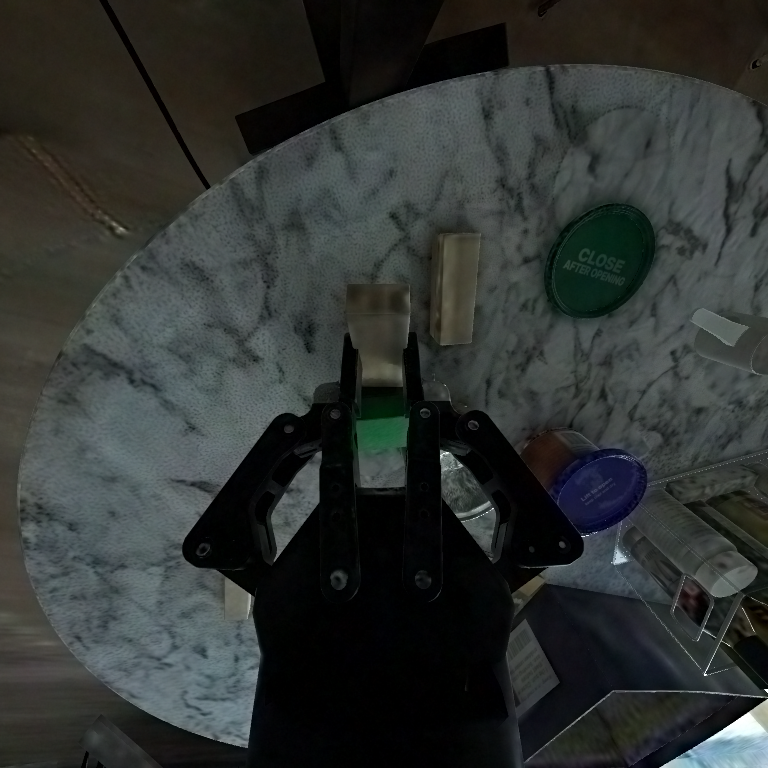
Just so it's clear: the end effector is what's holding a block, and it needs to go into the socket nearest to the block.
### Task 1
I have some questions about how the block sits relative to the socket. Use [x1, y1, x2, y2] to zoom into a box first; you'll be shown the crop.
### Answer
[250, 250, 480, 480]
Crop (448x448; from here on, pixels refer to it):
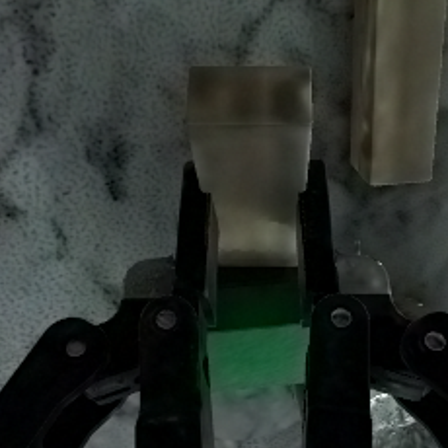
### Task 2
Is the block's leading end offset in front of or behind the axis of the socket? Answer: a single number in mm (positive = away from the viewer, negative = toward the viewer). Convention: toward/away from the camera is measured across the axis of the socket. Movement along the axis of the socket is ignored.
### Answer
3.1
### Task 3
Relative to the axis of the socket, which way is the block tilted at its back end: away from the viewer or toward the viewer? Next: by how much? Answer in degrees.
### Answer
toward, 8.6°
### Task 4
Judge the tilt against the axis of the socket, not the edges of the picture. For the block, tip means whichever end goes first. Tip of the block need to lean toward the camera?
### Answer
Yes
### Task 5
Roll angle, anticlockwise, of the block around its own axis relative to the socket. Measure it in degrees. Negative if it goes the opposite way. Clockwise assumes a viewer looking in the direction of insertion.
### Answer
-7.8
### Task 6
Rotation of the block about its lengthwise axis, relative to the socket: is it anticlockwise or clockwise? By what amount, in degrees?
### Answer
clockwise, 7.8°
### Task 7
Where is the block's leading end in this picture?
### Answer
(258, 245)
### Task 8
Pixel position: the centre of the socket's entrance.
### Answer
(252, 256)
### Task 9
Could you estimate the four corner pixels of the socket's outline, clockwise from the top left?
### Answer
(205, 237), (291, 229), (299, 276), (210, 284)
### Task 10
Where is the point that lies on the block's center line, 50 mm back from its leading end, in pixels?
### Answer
(253, 161)
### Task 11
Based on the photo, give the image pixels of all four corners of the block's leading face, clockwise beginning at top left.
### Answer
(219, 224), (298, 224), (298, 267), (217, 267)
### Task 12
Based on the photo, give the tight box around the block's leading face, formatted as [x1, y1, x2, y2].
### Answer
[217, 224, 298, 267]
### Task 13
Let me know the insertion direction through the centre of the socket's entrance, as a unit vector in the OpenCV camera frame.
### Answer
[-0.05, 0.51, 0.86]
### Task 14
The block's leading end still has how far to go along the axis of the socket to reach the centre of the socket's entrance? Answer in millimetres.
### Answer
1.9 mm
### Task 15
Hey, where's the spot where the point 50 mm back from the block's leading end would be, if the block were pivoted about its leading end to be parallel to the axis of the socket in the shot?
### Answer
(267, 136)
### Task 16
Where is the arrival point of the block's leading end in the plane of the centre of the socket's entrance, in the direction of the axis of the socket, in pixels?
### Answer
(258, 248)
